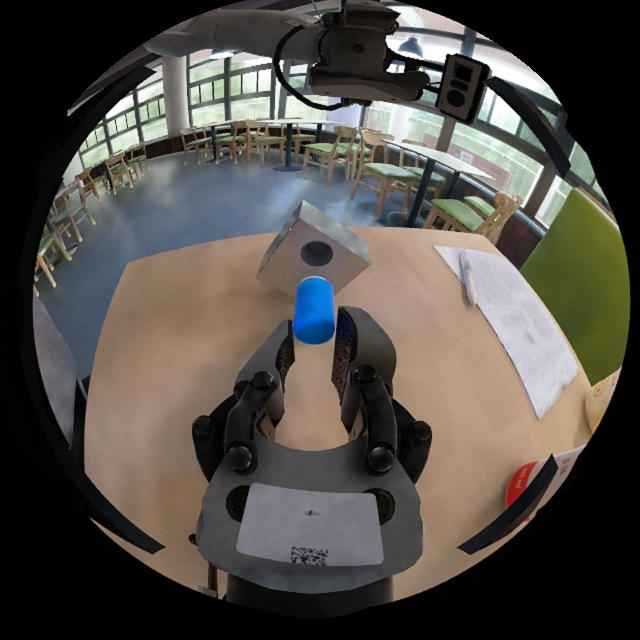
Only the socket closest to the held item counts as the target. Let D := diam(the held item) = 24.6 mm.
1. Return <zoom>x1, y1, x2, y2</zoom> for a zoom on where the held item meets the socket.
<zoom>240, 220, 410, 390</zoom>
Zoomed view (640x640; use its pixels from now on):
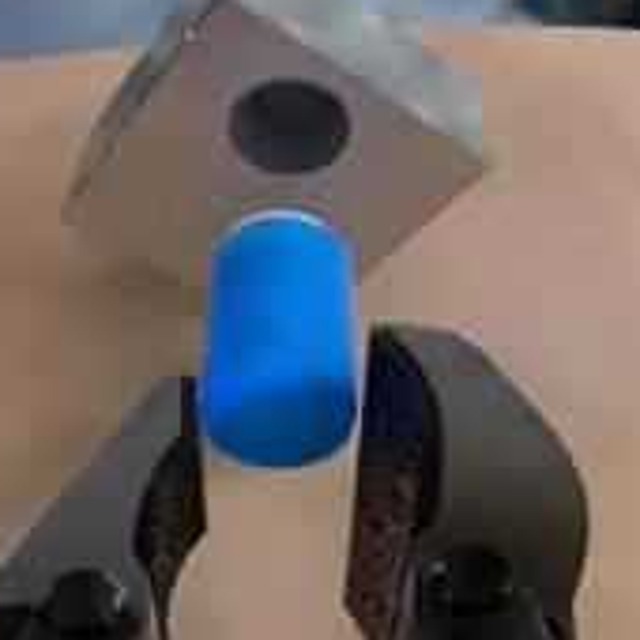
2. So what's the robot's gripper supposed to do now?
Tilt the held item's back end 4.5° to the far side, pivoting on its leading end. Shift the held item 3 mm to the near side. Then slide it straight in.
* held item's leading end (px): (281, 270)
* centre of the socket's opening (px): (289, 128)
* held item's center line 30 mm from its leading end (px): (278, 400)
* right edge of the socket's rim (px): (350, 132)
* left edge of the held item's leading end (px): (212, 268)
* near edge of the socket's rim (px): (292, 77)
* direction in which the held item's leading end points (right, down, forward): [0.00, -0.75, 0.66]
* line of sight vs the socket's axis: 36.5°
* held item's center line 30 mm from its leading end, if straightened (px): (274, 409)
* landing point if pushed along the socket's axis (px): (289, 141)
